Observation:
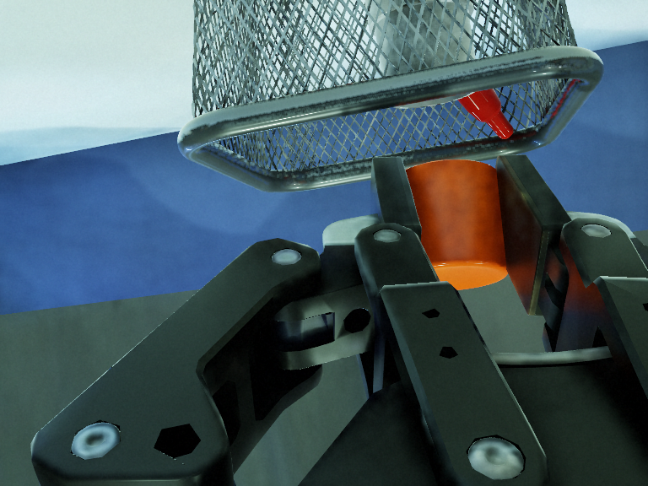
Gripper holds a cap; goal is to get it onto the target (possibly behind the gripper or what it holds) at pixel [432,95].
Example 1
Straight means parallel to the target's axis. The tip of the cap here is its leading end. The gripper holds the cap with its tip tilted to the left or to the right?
The tip is tilted to the right.

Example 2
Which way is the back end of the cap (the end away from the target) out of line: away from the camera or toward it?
Toward it
